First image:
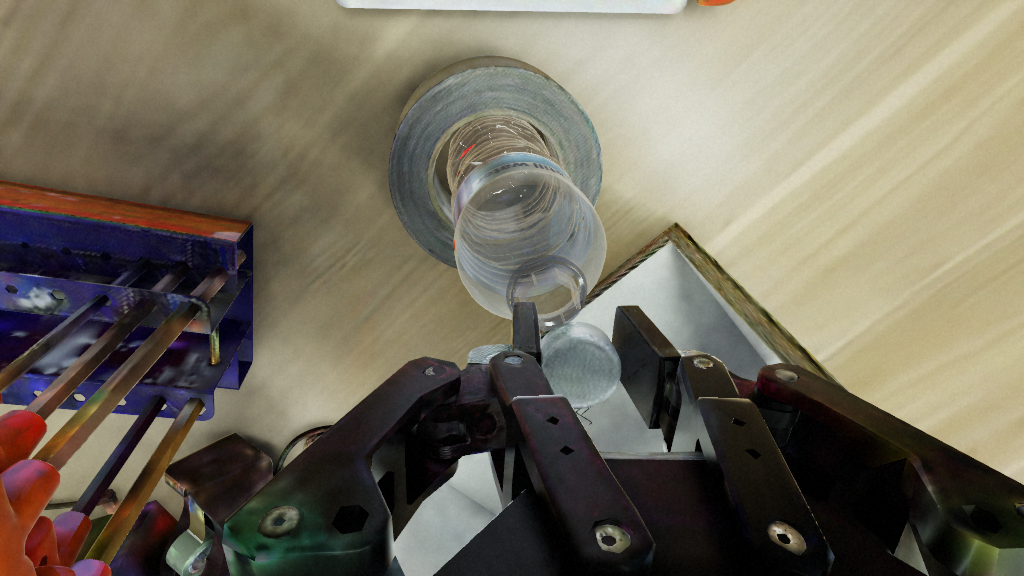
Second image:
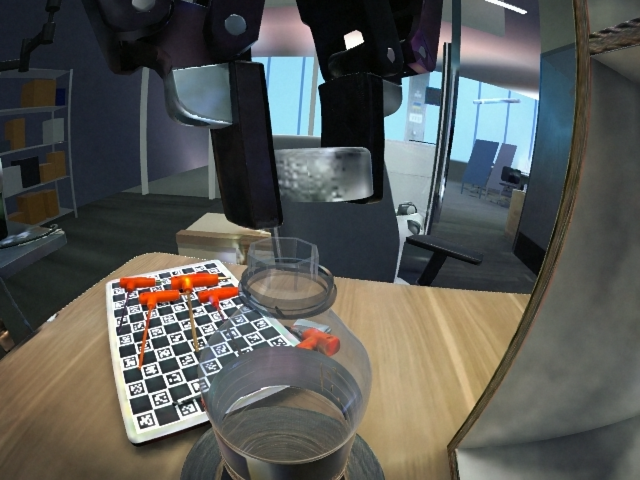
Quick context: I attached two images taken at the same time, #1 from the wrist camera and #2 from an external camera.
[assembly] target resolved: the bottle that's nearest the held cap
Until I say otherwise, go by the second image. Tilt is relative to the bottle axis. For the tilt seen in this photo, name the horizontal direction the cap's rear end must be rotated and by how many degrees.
Right, 6°

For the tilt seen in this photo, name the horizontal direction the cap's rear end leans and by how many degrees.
Left, 6°

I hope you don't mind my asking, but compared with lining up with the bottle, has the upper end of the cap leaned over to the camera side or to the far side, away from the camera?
Far side

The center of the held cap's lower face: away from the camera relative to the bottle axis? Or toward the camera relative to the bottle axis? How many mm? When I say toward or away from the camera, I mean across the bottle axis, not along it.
toward, 4.3 mm

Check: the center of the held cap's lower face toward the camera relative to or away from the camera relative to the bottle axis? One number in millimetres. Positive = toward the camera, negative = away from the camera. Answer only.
4.3
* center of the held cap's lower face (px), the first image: (574,358)
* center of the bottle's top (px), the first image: (550,305)
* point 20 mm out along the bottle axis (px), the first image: (562,339)
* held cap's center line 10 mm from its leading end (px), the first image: (580,375)
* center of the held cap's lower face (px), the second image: (321,192)
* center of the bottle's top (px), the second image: (283,249)
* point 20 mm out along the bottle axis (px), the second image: (285,180)
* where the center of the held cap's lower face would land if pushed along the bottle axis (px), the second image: (315,257)
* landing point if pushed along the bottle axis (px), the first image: (563,327)

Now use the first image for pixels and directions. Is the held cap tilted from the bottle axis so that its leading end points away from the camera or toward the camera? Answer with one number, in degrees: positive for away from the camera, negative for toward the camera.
7

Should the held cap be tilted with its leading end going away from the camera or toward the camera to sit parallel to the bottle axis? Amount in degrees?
toward, 7°

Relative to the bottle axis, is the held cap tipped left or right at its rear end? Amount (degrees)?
left, 1°
